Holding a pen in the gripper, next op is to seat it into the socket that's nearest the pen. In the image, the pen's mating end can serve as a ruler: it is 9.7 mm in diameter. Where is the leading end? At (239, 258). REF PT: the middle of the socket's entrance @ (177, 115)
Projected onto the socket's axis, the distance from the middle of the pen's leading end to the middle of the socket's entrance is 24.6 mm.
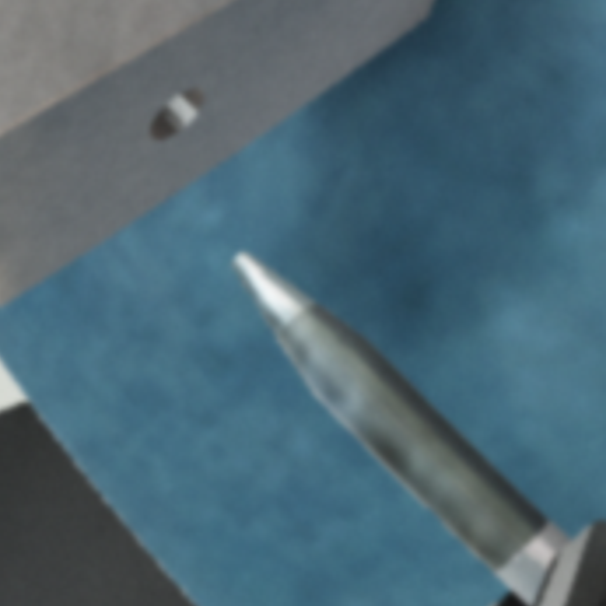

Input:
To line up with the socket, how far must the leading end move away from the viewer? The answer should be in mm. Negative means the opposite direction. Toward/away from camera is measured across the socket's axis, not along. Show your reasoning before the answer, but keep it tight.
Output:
Leading end at (239, 258), socket at (177, 115)
Gap along the axis ≈ 24.6 mm
Pushed straight in, it lands at (131, 140)
Its miss has a component of 12.0 px toward the viewer
Scale that way ≈ 2.81 px/mm
Offset = 12.0 / 2.81 = 4.3 mm
Answer: 4.3
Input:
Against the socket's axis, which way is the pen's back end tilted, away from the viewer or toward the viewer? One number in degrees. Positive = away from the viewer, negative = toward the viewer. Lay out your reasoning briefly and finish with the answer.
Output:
If it were straight, the pen would be seen about 75° from end-on
It's seen about 70° from end-on
Its back end leans 75 - 70 = 5° toward the viewer, so its leading end points away from the viewer
Answer: -5
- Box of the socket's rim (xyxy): [149, 88, 204, 140]
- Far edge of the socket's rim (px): (186, 125)
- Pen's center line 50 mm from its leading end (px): (497, 523)
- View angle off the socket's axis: 65 degrees
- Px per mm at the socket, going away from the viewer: 2.7
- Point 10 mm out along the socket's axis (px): (219, 159)
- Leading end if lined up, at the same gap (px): (284, 227)
